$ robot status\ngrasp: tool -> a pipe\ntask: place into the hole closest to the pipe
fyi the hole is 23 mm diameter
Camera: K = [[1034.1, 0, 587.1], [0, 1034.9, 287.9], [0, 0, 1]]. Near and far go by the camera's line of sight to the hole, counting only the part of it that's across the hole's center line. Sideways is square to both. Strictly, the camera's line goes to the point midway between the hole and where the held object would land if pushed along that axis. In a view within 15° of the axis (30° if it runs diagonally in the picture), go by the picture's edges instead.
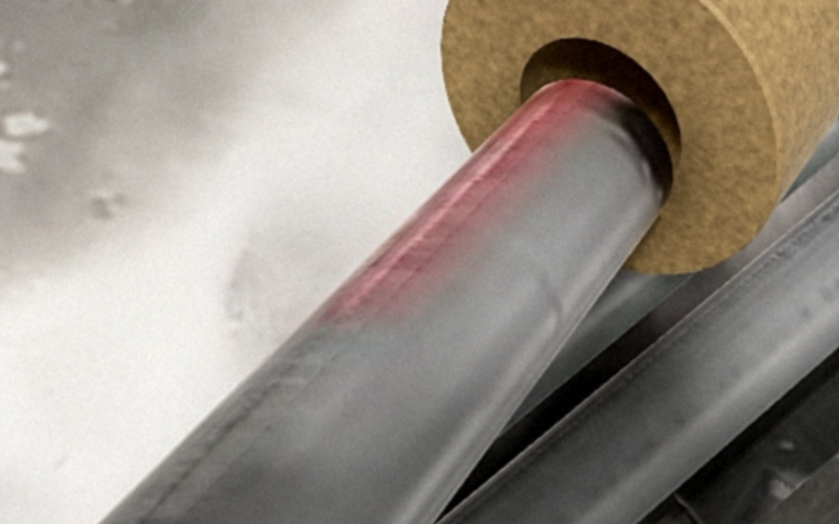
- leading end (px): [593, 157]
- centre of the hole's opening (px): [598, 122]
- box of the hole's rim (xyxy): [520, 38, 681, 199]
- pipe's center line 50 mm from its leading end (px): [356, 432]
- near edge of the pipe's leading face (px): [640, 108]
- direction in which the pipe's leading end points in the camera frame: [0.45, -0.60, 0.66]
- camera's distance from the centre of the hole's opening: 13.0 cm
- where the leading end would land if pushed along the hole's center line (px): [601, 149]
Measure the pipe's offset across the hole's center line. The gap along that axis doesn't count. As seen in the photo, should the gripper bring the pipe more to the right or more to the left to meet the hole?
It should bring it more to the left.
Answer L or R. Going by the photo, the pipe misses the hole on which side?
R
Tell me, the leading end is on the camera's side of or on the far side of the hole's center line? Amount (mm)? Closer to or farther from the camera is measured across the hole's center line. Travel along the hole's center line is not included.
far side, 3 mm
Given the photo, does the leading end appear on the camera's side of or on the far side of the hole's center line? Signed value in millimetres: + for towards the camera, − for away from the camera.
-3
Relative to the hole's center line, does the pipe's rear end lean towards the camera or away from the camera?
towards
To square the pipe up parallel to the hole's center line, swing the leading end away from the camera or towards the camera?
towards
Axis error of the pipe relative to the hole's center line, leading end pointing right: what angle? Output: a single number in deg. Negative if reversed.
-1
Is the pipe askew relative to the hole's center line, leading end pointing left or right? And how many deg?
left, 1°
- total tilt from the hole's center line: 4°
